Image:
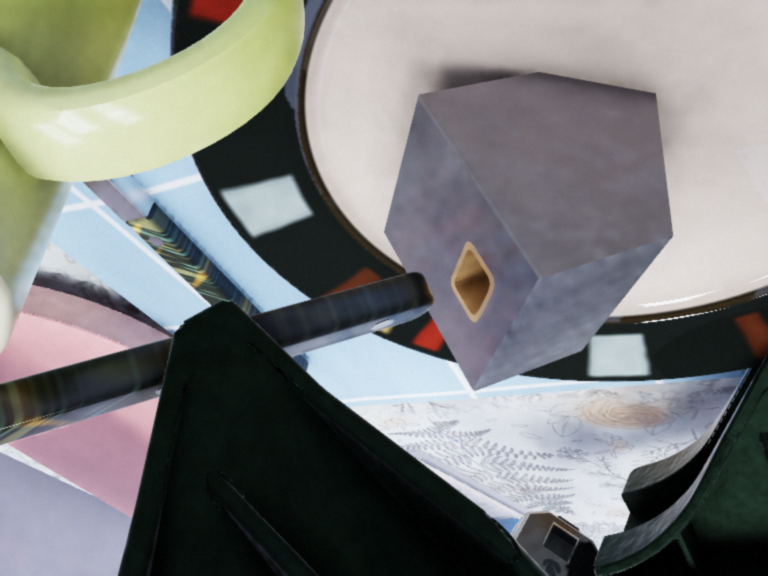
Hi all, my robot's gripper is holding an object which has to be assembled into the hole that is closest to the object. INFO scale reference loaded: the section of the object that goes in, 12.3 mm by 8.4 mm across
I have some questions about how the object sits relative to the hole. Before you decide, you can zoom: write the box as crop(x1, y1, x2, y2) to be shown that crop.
crop(250, 180, 520, 450)
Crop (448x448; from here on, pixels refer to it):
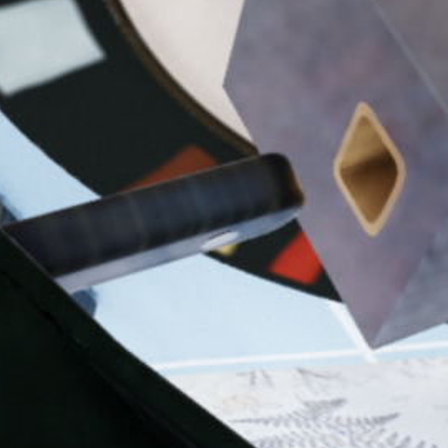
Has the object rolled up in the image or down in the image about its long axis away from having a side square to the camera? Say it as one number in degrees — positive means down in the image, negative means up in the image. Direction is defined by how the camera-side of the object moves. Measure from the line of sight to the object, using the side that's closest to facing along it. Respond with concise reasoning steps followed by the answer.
Across its leading end, its midline runs from x=280, y=160 to x=303, y=213
Square to the camera, that would run from x=283, y=158 to x=300, y=215
So it's rolled about 16° up in the image
Answer: -16
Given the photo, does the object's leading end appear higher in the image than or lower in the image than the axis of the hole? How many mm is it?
1.1 mm higher
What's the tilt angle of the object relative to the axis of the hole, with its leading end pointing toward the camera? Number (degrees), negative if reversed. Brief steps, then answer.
If it were straight, the object would be seen about 66° from end-on
It's seen about 62° from end-on
Its tail end leans 66 - 62 = 4° toward the camera, so its leading end points away from the camera
Answer: -4
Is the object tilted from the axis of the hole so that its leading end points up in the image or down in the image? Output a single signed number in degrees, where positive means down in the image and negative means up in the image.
1
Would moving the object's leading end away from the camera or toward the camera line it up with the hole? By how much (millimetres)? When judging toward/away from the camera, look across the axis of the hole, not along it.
4.5 mm toward
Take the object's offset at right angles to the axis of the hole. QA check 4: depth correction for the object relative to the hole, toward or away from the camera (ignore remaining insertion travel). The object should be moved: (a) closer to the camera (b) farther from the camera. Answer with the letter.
a
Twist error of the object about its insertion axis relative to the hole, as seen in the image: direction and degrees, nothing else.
clockwise 13°
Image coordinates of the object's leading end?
x=292, y=186
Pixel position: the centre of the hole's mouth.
x=367, y=171
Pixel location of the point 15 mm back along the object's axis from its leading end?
x=194, y=214
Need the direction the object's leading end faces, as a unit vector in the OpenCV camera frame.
[0.88, -0.24, 0.41]
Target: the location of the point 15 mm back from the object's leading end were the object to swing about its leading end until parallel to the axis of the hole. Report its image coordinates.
x=193, y=217
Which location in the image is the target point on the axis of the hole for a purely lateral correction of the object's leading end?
x=307, y=190
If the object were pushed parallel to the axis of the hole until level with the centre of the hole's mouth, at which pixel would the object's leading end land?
x=350, y=168
